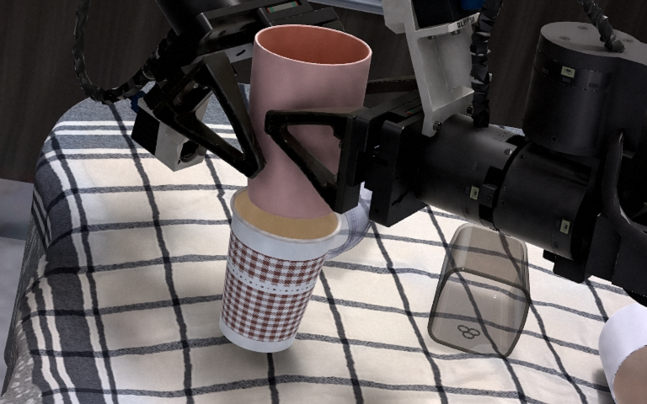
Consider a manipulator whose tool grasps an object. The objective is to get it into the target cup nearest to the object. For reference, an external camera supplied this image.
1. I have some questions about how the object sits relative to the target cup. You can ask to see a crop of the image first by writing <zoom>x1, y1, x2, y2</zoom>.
<zoom>130, 0, 410, 280</zoom>
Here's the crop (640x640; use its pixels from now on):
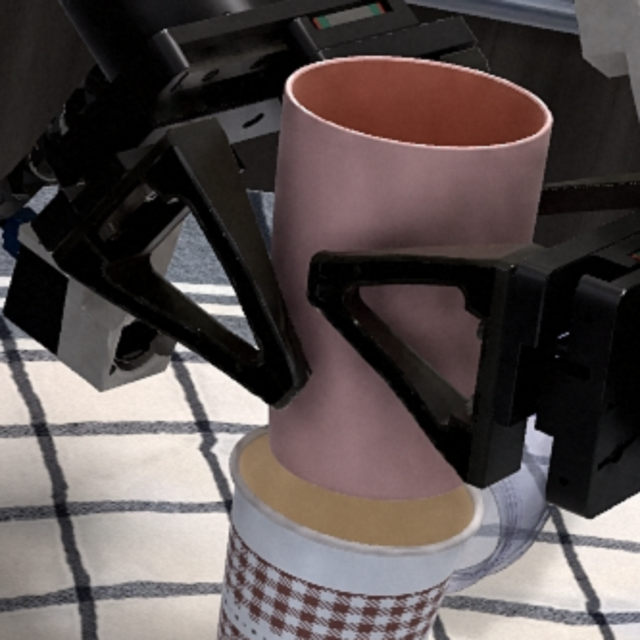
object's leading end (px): (371, 458)
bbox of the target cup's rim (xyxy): [238, 421, 473, 545]
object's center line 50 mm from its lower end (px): (393, 294)
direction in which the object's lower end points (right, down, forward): [-0.13, 0.90, 0.41]
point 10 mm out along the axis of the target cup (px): (365, 451)
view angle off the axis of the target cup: 62°
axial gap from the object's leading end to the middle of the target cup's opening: 7.5 mm
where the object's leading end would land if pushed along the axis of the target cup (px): (366, 481)
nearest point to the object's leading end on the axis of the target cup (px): (363, 458)
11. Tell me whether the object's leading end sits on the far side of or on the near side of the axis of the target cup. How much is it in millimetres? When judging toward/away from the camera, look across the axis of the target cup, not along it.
far side, 1.7 mm
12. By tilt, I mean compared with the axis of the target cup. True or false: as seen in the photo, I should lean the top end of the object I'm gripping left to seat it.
False
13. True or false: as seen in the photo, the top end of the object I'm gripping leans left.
True
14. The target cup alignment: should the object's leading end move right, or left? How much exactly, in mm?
left, 2.2 mm
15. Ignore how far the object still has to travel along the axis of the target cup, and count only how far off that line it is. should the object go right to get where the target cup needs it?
no
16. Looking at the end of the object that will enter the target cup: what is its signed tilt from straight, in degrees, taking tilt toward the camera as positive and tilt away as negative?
3°
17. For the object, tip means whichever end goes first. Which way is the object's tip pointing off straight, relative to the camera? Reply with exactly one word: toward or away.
toward
